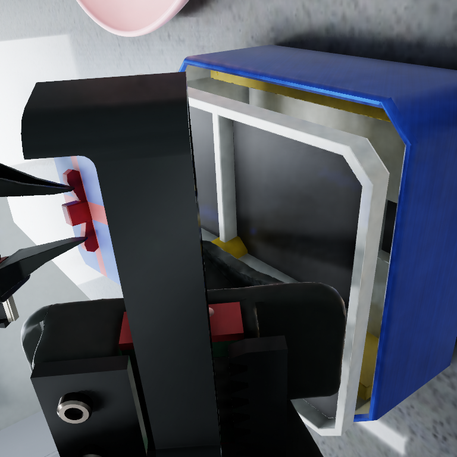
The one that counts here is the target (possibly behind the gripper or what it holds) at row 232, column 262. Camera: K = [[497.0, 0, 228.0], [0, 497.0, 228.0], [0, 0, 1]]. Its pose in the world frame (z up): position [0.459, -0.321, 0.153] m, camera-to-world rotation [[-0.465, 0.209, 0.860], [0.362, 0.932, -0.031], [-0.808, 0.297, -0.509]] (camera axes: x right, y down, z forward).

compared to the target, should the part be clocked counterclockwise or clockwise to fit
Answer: counterclockwise
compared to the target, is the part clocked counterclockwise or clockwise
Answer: clockwise
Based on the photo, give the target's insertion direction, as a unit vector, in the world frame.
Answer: [0.00, 0.00, -1.00]
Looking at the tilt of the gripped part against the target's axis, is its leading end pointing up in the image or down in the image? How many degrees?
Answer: 7° up
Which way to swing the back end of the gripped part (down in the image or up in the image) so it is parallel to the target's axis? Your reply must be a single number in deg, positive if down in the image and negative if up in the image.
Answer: -7
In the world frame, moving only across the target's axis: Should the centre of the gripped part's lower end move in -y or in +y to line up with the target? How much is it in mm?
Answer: 1.7 mm -y
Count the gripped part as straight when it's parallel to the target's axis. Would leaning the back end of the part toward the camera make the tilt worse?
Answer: Yes
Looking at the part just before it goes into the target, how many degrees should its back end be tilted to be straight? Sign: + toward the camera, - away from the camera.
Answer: -4°
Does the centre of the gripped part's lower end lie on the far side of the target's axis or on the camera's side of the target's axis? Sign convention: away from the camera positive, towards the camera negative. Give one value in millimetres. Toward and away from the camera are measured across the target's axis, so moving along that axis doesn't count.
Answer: -1.0
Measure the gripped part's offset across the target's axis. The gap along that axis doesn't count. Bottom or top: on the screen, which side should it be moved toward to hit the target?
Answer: top
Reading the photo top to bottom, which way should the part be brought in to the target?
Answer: Toward the top
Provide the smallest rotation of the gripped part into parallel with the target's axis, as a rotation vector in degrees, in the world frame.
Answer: [7, 4, 0]
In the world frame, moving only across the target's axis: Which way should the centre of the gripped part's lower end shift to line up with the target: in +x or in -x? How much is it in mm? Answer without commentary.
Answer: 1.0 mm +x
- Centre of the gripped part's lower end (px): x=240, y=246
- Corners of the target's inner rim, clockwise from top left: x=174, y=60, x=410, y=112, x=365, y=433, x=192, y=289
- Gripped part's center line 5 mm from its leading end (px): x=231, y=251
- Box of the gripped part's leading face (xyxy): [134, 69, 396, 433]
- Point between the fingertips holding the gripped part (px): x=201, y=259
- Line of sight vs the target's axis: 56°
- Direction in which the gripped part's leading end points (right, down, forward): [0.72, -0.39, 0.57]
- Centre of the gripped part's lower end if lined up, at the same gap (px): x=237, y=242
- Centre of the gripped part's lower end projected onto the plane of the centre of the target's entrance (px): x=265, y=236
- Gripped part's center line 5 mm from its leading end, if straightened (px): x=229, y=250
